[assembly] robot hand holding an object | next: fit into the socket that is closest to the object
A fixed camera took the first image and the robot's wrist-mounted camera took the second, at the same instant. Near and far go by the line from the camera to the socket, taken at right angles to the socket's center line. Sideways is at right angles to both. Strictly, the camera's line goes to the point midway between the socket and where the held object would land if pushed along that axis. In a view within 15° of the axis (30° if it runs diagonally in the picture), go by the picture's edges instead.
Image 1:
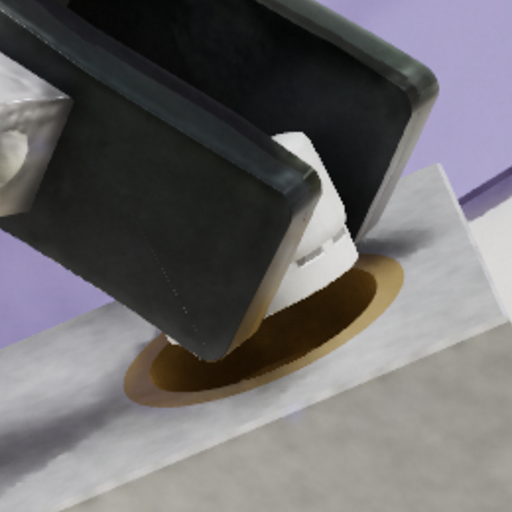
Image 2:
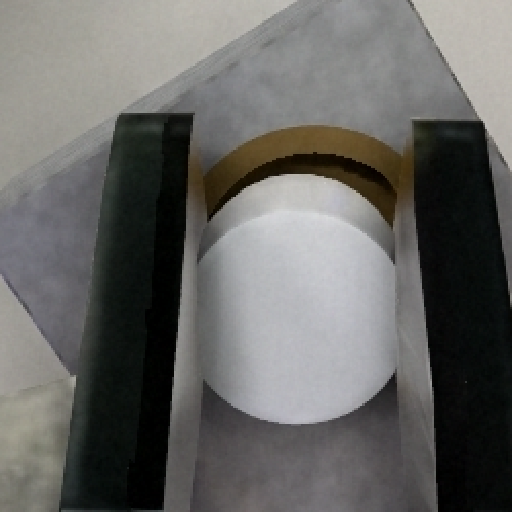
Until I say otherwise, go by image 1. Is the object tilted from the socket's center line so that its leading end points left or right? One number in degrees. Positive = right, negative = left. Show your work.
Leading end at (263, 298)
10 mm back along its center line: (222, 208)
If it were straight, that would be at (224, 211)
The difference has a component of 1.4 px left
At about 10.15 px/mm, that's 1.4 / 10.15 = 0.1 mm
Its tail end leans asin(0.1 / 10) = 1° that way, so its leading end points right
So: 1
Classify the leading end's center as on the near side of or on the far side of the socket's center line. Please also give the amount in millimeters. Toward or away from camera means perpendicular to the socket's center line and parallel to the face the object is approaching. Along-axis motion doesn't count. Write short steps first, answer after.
Image 1: leading end at (263, 298), socket at (262, 329)
Image 2: leading end at (299, 269), socket at (312, 266)
Let g be the gap along the axis, d the offset away from image 1's camera, and s the offset to the right in image 1
s ≈ 1.3 mm
In image 1 it looks 2.7 mm out along the axis: 0.94 g + 0.33 d = 2.7
In image 2 it looks -1.4 mm across the axis (right is positive): -0.98 d - 0.18 s = -1.4
Solving: g = 2.5 mm, d = 1.2 mm
So: 1.2 mm to the far side
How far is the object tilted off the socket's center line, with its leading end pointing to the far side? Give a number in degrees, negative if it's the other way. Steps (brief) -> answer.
Leading end at (263, 298)
10 mm back along its center line: (222, 208)
If it were straight, that would be at (224, 211)
The difference has a component of 4.9 px to the far side
At about 3.08 px/mm, that's 4.9 / 3.08 = 1.6 mm
Its tail end leans asin(1.6 / 10) = 9° that way, so its leading end points to the near side
So: -9
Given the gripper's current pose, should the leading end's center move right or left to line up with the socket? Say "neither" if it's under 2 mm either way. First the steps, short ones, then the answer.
Leading end at (263, 298), socket at (262, 329)
Gap along the axis ≈ 2.5 mm
Pushed straight in, it lands at (273, 320)
Its miss has a component of 13.2 px right
Scale that way ≈ 10.08 px/mm
Offset = 13.2 / 10.08 = 1.3 mm
So: neither
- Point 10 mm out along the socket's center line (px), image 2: (324, 292)
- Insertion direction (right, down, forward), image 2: [-0.12, -0.12, 0.99]
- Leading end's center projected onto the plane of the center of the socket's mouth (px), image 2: (296, 263)
